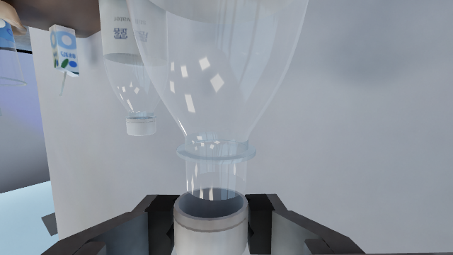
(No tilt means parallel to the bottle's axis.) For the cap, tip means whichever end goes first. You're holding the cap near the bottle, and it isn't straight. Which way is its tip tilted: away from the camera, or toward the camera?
away
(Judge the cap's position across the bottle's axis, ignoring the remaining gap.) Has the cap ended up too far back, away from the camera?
No
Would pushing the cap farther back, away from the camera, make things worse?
No
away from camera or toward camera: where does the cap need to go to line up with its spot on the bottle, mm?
away from camera, 3.2 mm
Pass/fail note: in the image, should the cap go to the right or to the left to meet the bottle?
To the right
